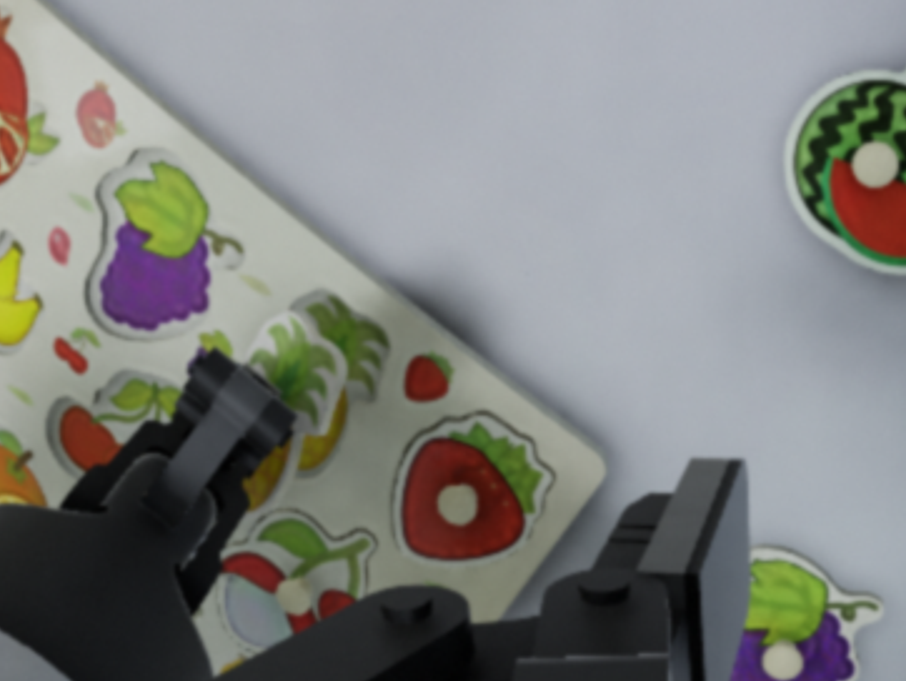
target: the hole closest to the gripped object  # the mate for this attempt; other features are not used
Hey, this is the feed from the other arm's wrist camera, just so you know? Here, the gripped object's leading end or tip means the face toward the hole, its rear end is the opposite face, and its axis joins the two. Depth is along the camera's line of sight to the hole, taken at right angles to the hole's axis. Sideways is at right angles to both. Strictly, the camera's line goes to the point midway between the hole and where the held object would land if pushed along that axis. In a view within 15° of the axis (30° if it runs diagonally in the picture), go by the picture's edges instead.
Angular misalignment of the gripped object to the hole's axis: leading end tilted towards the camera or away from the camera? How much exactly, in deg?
5° towards

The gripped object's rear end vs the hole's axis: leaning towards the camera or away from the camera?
Away

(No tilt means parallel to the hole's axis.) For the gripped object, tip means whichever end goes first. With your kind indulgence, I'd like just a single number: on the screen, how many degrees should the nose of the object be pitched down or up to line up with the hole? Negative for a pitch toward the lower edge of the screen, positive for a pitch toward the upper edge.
+23°

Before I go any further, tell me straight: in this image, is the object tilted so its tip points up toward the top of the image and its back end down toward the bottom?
No
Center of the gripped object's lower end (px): (273, 421)
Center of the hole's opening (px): (308, 389)
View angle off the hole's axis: 31°
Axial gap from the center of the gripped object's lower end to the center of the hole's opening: 29.4 mm
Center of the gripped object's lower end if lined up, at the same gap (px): (268, 417)
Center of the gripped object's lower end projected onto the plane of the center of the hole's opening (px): (313, 392)
